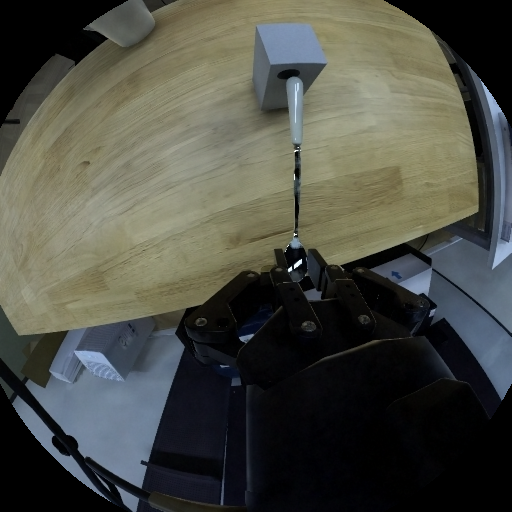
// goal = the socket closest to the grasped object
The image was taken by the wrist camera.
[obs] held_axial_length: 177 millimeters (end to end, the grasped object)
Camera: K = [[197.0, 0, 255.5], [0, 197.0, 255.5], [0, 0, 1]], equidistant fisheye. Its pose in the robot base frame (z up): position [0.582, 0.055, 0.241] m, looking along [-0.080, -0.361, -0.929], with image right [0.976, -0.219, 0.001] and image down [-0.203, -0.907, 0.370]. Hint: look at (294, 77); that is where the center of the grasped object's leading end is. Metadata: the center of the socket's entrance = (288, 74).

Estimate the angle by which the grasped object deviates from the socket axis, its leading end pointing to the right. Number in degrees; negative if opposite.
11

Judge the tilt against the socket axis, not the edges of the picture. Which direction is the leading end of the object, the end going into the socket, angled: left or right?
right

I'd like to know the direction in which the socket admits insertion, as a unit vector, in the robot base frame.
[0.00, 1.00, 0.00]

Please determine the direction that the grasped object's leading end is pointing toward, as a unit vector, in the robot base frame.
[0.20, 0.98, 0.03]

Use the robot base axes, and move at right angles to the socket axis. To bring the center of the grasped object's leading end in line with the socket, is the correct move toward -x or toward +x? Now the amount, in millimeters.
-x, 4 mm
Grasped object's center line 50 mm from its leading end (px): (296, 131)
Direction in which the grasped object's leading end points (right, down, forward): [-0.02, -0.92, -0.40]
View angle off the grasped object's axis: 62 degrees
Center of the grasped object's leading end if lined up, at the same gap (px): (289, 76)
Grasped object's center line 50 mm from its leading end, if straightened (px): (309, 130)
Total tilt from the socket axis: 11 degrees
